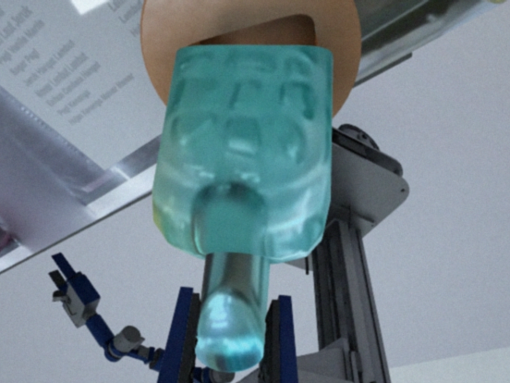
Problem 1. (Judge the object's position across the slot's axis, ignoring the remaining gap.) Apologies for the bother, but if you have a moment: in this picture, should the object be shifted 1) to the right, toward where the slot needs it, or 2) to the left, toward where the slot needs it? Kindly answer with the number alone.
2

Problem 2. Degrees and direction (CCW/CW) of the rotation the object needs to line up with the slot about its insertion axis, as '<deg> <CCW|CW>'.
12 CCW

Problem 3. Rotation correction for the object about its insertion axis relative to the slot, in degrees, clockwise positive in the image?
-12

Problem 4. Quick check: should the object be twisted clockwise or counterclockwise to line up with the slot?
counterclockwise

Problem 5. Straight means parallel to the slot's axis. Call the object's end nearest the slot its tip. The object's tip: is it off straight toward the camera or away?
Toward, by 26°.

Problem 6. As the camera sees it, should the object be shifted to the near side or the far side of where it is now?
the far side
